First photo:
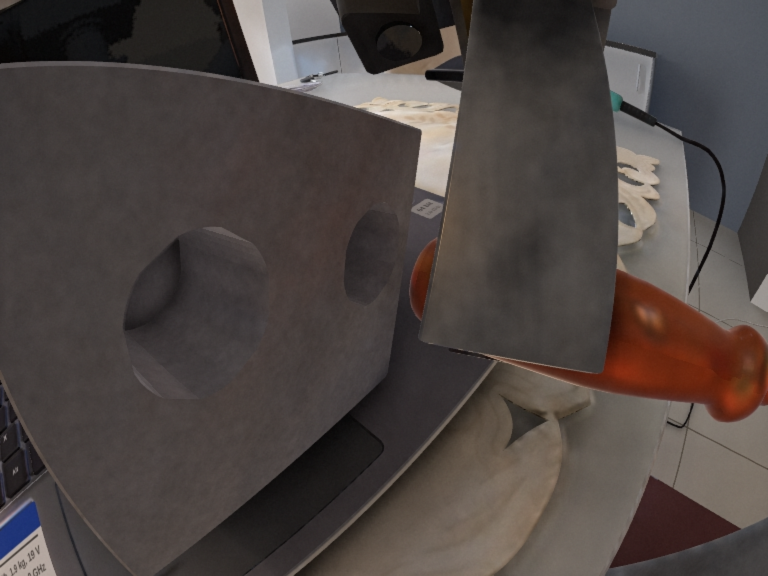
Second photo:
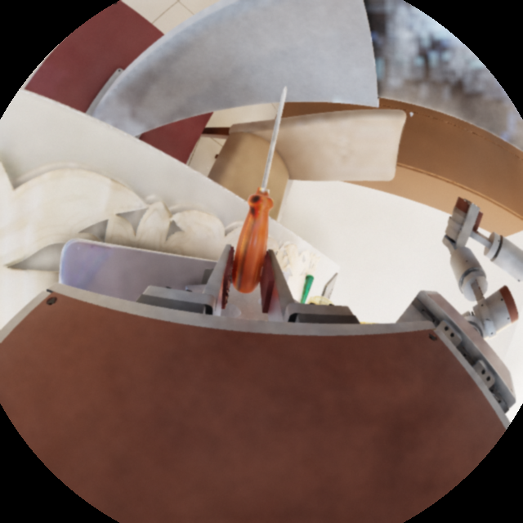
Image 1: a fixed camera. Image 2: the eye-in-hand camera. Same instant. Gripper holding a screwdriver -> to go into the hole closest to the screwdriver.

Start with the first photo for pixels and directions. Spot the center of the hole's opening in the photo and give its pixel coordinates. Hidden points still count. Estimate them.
[374, 255]
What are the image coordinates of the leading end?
[418, 273]
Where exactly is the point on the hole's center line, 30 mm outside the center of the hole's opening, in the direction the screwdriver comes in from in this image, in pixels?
[507, 292]
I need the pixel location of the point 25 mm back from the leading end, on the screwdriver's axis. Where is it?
[558, 316]
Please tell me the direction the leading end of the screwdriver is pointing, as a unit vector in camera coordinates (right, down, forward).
[-0.87, -0.28, 0.41]
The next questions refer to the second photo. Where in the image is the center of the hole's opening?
[224, 310]
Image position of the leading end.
[243, 291]
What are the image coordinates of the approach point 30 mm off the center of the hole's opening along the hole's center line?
[230, 270]
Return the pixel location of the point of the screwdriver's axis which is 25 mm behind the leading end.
[249, 256]
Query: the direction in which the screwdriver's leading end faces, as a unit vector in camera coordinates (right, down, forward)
[-0.20, 0.95, 0.26]
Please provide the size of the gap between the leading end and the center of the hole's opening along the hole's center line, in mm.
15.3
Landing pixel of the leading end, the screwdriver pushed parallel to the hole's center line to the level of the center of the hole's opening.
[239, 310]
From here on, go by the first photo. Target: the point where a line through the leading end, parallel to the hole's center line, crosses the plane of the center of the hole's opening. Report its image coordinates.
[346, 253]
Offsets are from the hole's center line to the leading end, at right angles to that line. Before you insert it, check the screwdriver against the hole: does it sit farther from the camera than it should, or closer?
Closer
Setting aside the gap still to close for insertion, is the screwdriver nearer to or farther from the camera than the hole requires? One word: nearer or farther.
nearer
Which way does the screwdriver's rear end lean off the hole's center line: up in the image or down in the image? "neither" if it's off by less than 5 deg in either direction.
neither
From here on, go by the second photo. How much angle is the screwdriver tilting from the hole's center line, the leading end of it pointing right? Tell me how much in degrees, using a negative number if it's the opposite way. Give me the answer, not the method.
0
